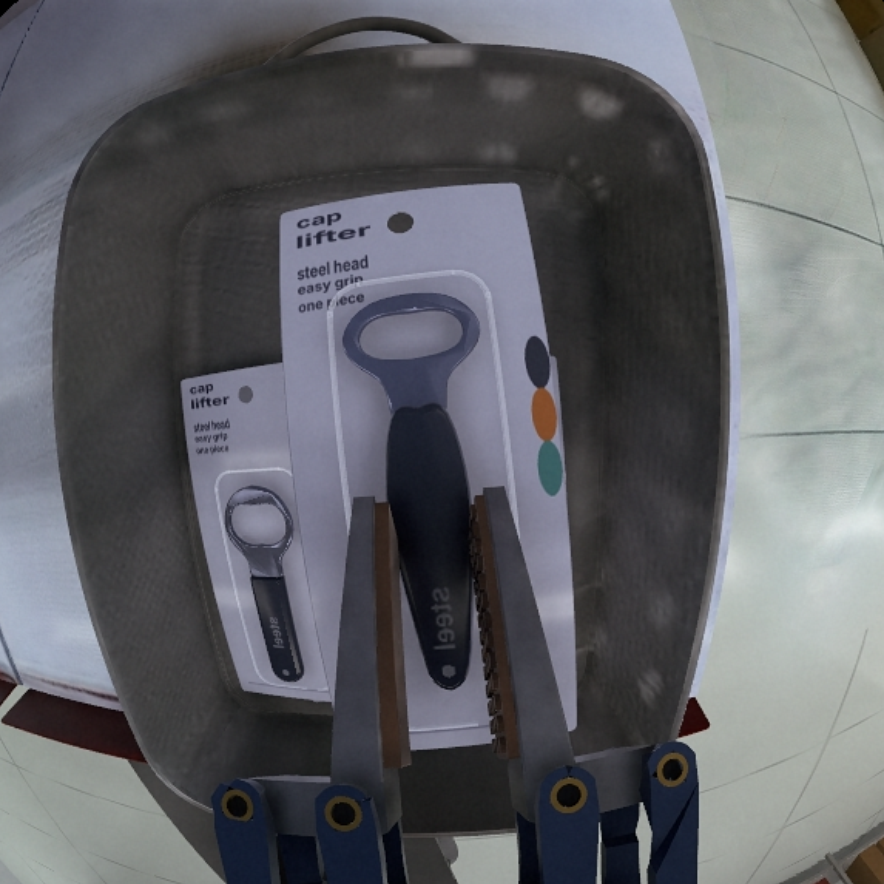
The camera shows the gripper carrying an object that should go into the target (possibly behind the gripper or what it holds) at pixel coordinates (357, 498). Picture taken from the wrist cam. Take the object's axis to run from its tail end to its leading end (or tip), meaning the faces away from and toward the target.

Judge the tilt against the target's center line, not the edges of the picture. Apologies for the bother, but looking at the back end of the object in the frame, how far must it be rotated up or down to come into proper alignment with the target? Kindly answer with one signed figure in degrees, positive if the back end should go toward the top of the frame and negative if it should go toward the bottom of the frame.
-8°

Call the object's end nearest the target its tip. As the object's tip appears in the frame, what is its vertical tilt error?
Tip tilted down

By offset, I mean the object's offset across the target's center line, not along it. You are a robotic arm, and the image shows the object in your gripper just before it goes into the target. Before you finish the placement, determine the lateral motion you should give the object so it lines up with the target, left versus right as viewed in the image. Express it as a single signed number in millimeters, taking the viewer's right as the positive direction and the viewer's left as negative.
-20 mm

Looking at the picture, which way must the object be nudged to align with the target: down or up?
Down

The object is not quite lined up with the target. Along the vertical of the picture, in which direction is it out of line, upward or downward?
Upward
